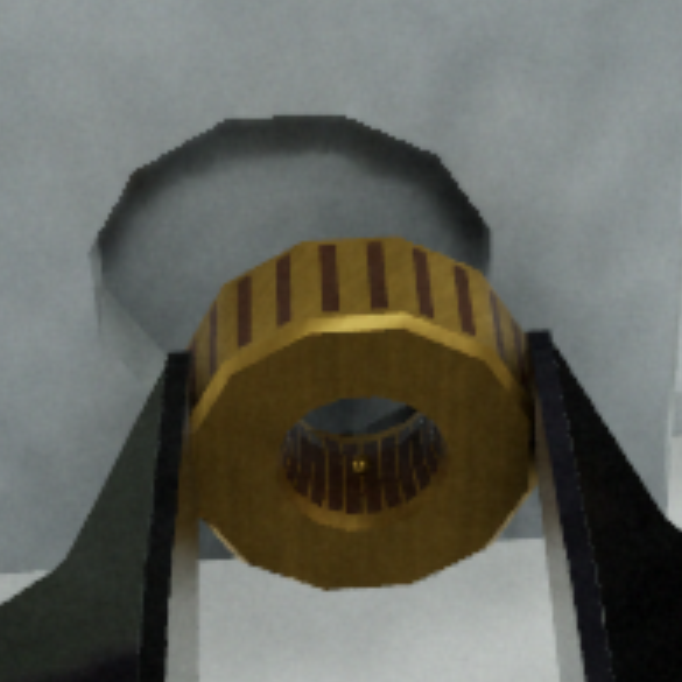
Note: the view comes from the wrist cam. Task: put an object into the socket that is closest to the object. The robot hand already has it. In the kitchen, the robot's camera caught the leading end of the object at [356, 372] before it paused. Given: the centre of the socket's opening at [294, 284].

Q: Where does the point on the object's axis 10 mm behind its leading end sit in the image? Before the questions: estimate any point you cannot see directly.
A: [361, 448]

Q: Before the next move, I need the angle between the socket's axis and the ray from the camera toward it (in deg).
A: 37

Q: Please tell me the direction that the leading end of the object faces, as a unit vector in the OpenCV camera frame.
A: [-0.09, -0.57, 0.81]

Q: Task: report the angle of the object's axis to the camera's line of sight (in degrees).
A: 38

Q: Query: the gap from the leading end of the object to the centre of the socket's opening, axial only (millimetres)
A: 5.0

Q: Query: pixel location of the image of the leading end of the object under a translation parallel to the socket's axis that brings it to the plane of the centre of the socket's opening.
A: [353, 335]

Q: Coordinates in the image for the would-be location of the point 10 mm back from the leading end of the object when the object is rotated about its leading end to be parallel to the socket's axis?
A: [362, 450]

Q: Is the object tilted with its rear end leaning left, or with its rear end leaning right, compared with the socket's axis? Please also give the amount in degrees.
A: 0°

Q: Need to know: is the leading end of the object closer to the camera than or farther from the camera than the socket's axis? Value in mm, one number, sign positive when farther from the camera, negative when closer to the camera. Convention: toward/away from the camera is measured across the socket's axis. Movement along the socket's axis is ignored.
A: 5.7

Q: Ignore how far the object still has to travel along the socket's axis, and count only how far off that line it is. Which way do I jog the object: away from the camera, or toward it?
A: toward
